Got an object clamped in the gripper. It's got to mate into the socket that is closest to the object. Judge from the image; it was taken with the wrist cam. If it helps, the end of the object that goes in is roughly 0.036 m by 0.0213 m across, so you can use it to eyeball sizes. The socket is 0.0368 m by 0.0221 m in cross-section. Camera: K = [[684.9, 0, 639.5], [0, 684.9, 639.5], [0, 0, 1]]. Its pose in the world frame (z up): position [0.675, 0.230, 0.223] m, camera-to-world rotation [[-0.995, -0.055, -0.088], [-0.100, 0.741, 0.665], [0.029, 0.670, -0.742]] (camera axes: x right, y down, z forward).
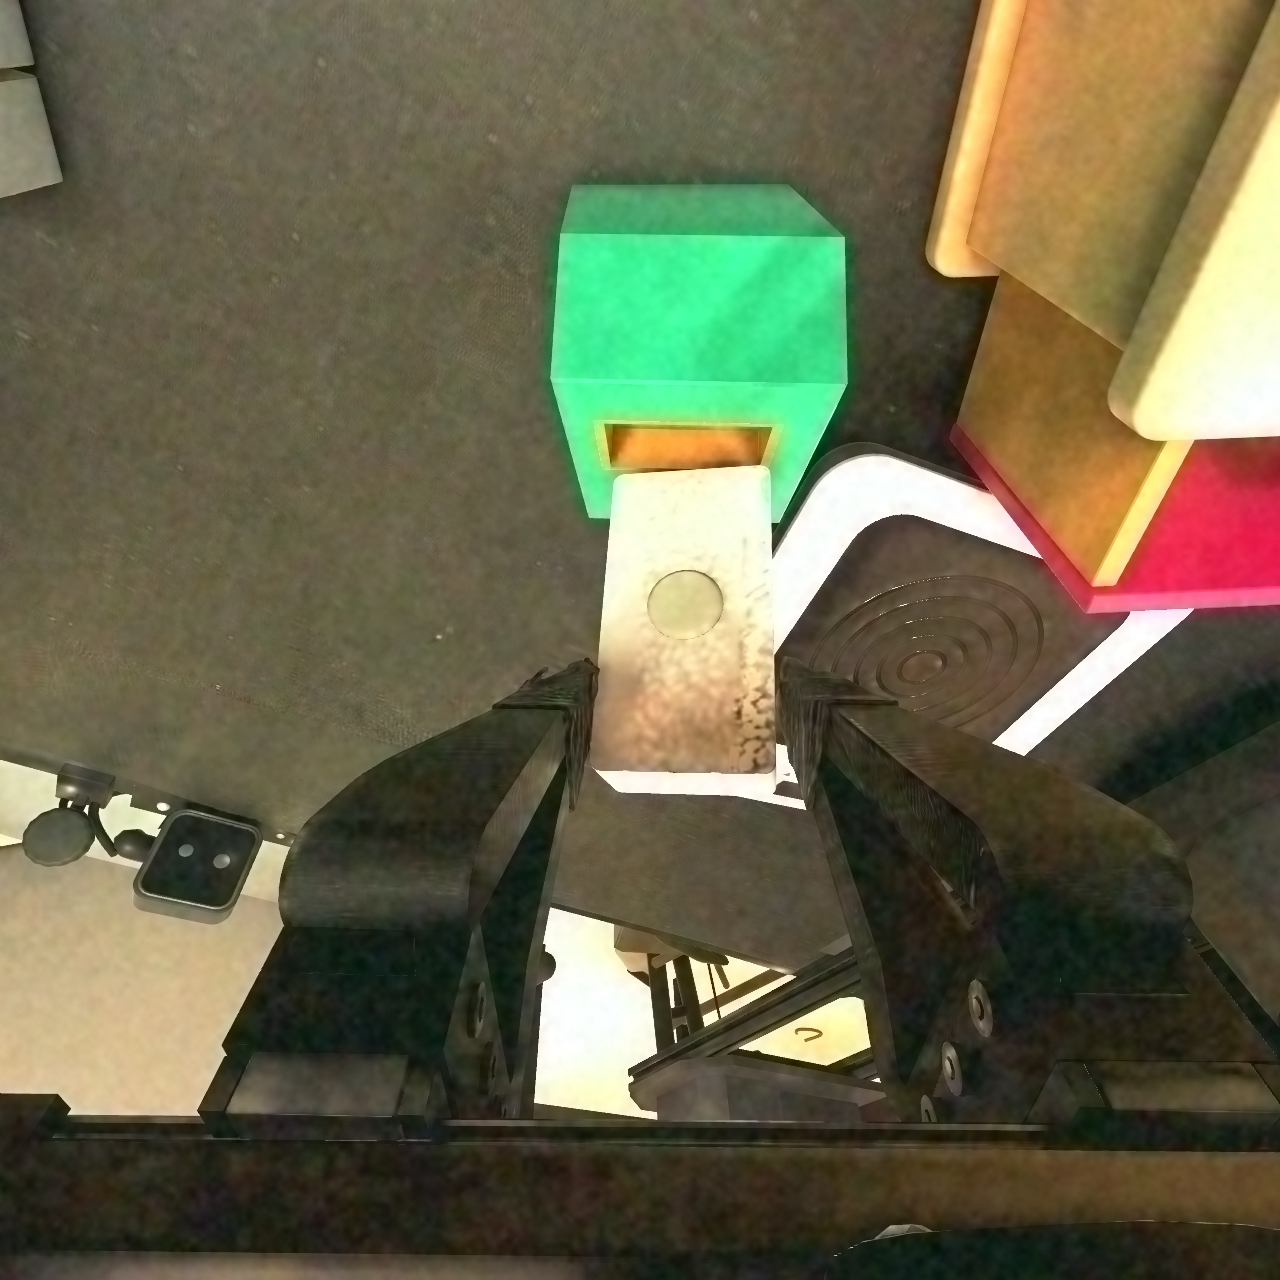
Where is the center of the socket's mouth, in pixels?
[686, 448]

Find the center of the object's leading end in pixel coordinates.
[695, 496]

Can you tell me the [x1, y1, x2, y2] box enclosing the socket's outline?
[603, 423, 772, 470]

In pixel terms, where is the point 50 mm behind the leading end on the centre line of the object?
[688, 690]

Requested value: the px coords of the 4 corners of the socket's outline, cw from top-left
[603, 423], [772, 427], [758, 470], [610, 467]

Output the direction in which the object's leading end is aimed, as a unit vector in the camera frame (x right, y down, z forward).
[0.06, -0.92, 0.39]

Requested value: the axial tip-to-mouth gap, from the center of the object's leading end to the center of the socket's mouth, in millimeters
8.1 mm

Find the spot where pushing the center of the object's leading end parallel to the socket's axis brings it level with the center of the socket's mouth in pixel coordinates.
[696, 464]

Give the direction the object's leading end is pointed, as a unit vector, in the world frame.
[-0.05, -0.43, -0.90]

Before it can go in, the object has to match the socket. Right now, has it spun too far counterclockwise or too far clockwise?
counterclockwise

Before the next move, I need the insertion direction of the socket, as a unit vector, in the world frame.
[0.00, -0.61, -0.79]

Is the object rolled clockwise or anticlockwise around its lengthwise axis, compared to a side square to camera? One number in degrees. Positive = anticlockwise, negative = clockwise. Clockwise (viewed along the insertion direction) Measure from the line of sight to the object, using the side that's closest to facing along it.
7

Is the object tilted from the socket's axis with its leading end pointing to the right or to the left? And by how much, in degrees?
right, 1 degree

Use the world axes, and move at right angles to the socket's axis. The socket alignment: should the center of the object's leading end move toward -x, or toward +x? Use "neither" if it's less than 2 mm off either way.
+x

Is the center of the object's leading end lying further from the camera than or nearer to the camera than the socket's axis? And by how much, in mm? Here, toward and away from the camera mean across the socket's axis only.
further, 8.8 mm

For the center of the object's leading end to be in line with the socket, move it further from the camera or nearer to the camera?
nearer

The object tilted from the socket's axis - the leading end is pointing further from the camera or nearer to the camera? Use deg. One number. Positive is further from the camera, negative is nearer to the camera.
12

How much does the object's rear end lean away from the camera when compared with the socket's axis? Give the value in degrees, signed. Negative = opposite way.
-12

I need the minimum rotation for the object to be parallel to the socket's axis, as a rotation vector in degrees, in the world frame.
[-12, -2, 2]

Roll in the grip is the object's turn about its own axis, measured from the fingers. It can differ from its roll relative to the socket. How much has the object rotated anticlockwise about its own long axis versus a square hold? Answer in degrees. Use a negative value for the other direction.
10

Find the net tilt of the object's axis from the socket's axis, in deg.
13 degrees
